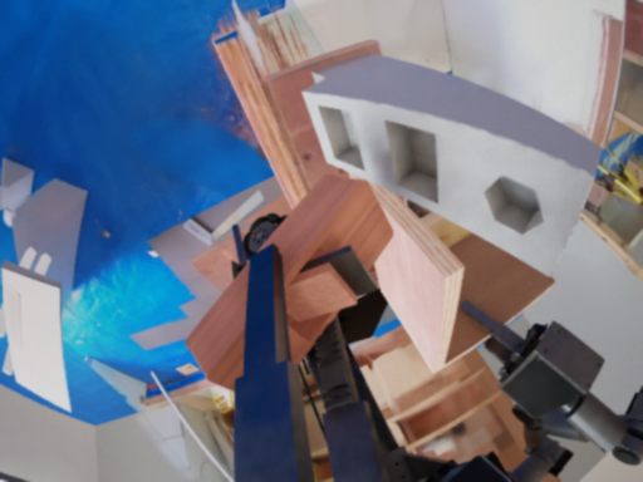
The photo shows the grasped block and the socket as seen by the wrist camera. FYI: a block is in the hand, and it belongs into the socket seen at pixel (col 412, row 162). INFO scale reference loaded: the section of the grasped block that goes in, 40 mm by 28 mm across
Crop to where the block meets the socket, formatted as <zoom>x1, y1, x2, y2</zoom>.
<zoom>110, 110, 480, 480</zoom>
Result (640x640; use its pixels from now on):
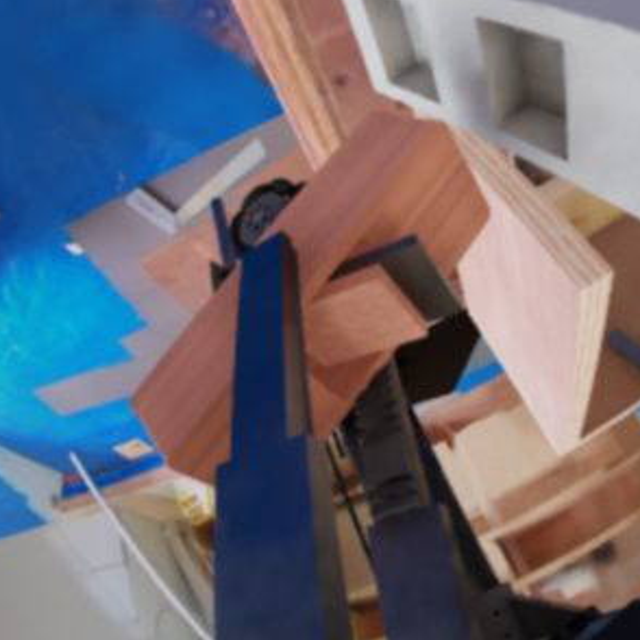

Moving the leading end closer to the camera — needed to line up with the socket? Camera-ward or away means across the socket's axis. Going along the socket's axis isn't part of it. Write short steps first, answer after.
Leading end at (433, 161), socket at (524, 90)
Gap along the axis ≈ 25.8 mm
Pushed straight in, it lands at (489, 115)
Its miss has a component of 43.1 px farther from the camera
Scale that way ≈ 1.91 px/mm
Offset = 43.1 / 1.91 = 22.6 mm
Answer: yes

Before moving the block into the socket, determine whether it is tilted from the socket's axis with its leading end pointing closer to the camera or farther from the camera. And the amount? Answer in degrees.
1 degree farther

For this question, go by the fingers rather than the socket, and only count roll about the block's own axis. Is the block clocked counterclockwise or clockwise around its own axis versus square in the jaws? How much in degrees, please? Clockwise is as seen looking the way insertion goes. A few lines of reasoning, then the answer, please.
Across its leading end, its midline runs from (404, 111) to (458, 204)
Square in the fingers, that would run from (402, 111) to (459, 204)
So it's rolled about 2° clockwise
Answer: 2 degrees clockwise

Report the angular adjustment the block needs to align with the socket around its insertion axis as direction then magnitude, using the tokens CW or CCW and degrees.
CW 10

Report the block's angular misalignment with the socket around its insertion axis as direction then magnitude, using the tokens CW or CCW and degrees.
CCW 10

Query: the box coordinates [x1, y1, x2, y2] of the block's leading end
[371, 107, 492, 214]

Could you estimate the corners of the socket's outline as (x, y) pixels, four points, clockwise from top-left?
(474, 16), (562, 40), (568, 162), (494, 128)

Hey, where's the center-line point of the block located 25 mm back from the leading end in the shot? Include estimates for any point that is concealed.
(384, 224)

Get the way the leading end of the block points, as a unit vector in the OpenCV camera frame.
[0.60, -0.75, 0.27]

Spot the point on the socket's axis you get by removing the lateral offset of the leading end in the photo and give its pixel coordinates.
(464, 139)

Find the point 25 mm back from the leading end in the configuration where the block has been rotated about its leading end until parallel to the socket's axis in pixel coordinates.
(372, 212)
